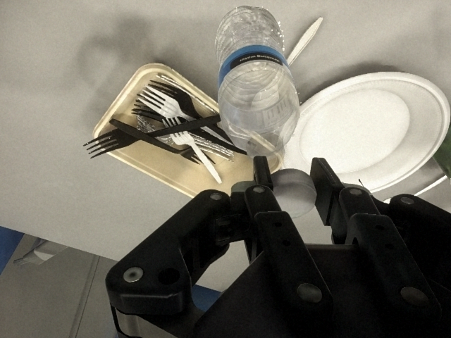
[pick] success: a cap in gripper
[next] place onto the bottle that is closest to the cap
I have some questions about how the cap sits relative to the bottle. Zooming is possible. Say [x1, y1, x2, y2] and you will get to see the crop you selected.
[240, 150, 340, 250]
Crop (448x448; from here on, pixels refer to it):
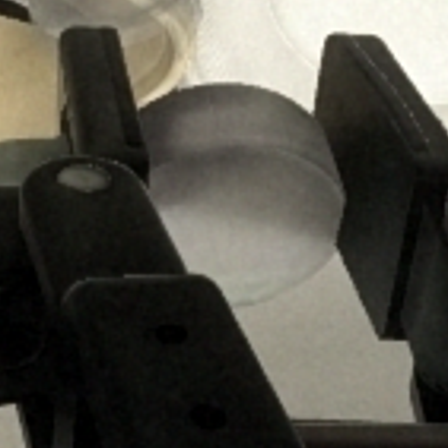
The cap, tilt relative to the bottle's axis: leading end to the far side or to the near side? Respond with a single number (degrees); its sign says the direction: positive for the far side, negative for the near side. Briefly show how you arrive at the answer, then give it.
If it were straight, the cap would be seen about 50° from end-on
It's seen about 45° from end-on
Its tail end leans 50 - 45 = 5° to the near side, so its leading end points to the far side
So: +5
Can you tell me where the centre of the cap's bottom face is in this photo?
(210, 166)
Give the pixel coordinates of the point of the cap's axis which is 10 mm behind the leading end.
(222, 222)
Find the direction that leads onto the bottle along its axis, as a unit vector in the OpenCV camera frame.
[-0.01, -0.71, 0.70]
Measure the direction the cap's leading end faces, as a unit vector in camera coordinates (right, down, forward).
[0.01, -0.64, 0.77]
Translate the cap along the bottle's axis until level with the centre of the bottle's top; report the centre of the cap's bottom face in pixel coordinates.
(180, 24)
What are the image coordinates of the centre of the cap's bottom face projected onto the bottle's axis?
(139, 170)
